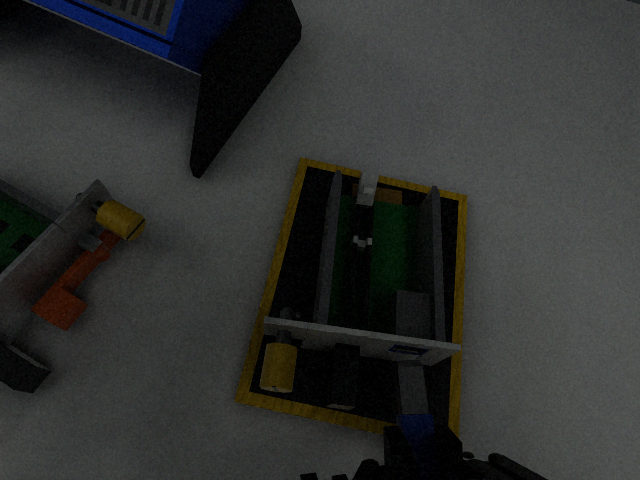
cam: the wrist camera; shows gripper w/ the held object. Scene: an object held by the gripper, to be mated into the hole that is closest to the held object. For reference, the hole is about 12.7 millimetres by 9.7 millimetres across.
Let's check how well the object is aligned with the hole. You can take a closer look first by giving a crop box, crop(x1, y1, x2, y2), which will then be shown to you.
crop(330, 300, 490, 460)
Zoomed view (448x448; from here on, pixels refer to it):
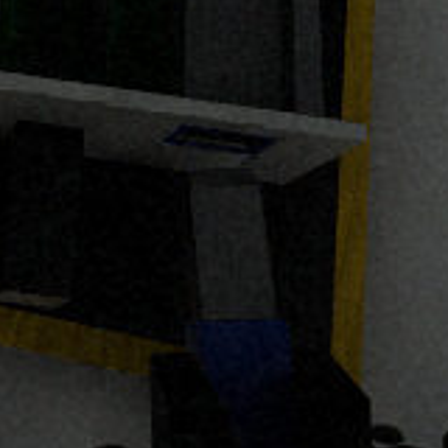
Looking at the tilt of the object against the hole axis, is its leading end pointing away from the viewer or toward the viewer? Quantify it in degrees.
toward, 5°
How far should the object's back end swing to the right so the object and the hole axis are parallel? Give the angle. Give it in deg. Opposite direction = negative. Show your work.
Leading end at (216, 171)
30 mm back along its center line: (239, 369)
If it were straight, that would be at (215, 367)
The difference has a component of 24.6 px to the right
At about 6.59 px/mm, that's 24.6 / 6.59 = 3.7 mm
Its back end leans asin(3.7 / 30) = 7° that way, so its leading end points to the left
Answer: -7
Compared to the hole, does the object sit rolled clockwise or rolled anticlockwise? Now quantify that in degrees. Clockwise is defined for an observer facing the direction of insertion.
anticlockwise, 5°
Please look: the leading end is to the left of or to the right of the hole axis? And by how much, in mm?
left, 0.6 mm
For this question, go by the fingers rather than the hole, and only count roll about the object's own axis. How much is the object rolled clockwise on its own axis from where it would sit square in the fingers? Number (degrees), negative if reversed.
0
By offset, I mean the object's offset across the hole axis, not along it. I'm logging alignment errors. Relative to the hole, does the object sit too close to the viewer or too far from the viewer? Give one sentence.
It sits too close to the viewer.
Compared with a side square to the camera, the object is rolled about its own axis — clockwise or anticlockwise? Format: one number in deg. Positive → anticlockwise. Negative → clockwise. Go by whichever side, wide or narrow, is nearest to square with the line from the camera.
-13
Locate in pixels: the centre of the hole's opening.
(220, 141)
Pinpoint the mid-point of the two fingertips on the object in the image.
(239, 405)
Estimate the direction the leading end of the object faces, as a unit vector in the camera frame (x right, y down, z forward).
[-0.03, -0.91, 0.42]
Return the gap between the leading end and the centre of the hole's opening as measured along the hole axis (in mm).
6.0 mm
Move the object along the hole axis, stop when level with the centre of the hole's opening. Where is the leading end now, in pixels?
(216, 136)
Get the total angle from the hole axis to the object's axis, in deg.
9°
